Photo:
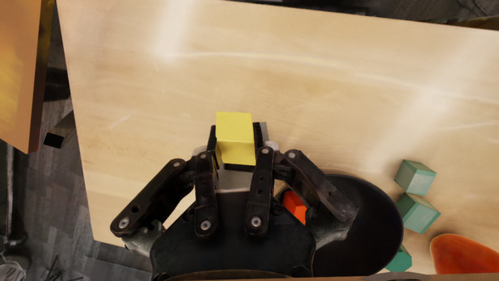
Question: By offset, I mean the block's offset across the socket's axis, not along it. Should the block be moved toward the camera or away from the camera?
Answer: toward the camera
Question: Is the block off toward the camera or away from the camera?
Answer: away from the camera
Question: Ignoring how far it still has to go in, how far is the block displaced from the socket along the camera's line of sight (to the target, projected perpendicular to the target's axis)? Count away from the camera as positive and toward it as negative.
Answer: +3.4 mm
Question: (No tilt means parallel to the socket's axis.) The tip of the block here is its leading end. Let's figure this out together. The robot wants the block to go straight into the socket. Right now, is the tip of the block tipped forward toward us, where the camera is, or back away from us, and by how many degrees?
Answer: Forward toward us, 10.9 degrees.
